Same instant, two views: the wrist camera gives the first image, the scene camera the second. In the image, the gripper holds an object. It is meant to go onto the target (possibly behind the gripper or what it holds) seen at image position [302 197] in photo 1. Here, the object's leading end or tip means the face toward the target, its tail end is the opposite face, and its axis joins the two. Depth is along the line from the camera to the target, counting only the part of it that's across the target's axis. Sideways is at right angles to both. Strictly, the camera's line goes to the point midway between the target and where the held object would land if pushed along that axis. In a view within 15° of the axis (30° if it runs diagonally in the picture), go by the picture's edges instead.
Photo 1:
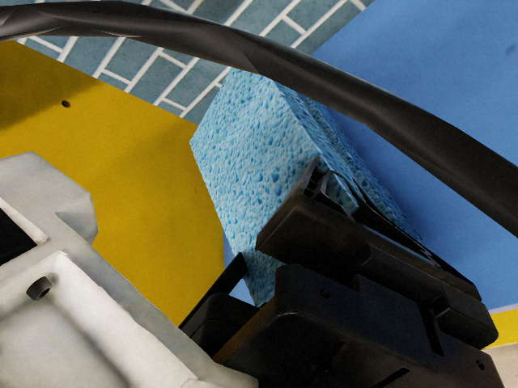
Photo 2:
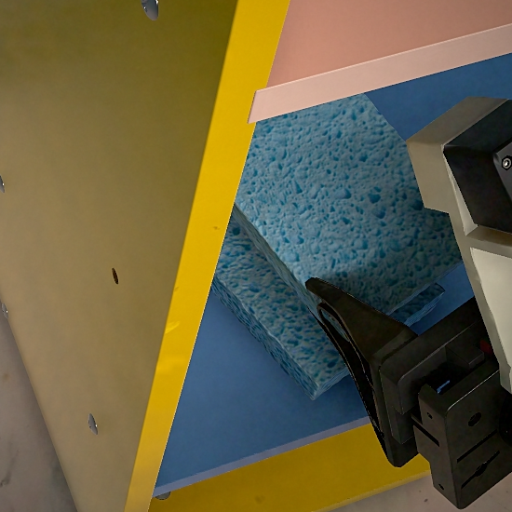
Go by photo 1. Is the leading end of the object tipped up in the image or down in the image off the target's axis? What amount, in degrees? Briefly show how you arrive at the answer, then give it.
Leading end at (271, 169)
10 mm back along its center line: (256, 167)
If it were straight, that would be at (257, 163)
The difference has a component of 3.6 px down in the image
At about 1.96 px/mm, that's 3.6 / 1.96 = 1.8 mm
Its tail end leans asin(1.8 / 10) = 10° that way, so its leading end points up in the image
=> up, 10°
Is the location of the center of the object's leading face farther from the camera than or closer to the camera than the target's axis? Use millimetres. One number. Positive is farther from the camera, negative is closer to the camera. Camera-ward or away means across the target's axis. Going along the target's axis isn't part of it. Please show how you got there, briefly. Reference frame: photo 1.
Photo 1: leading end at (271, 169), target at (302, 197)
Photo 2: leading end at (319, 191), target at (289, 241)
Let g be the gap along the axis, d the offset away from photo 1's camera, and s the offset downward in photo 1
s ≈ -7.4 mm
In photo 1 it looks 20.6 mm out along the axis: 0.72 g + 0.7 d + 0.02 s = 20.6
In photo 2 it looks 4.5 mm across the axis (right is positive): -1.0 d - 0.02 s = 4.5
Solving: g = 33.0 mm, d = -4.4 mm
=> -4.4
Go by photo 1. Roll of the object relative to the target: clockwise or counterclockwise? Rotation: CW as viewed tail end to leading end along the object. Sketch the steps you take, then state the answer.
Across its leading end, its midline runs from (237, 215) to (312, 114)
Matched to the target, that would run from (237, 216) to (311, 112)
So it's rolled about 2° clockwise
=> clockwise
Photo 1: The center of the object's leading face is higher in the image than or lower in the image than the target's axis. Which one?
higher
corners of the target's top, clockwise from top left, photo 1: (307, 92), (407, 233), (296, 323), (237, 174)
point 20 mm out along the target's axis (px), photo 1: (278, 187)
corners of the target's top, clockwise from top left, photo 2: (137, 192), (264, 111), (446, 291), (319, 389)
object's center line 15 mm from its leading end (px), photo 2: (325, 177)
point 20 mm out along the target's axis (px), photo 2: (298, 217)
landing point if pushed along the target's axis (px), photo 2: (303, 231)
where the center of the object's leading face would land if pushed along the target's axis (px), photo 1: (312, 187)
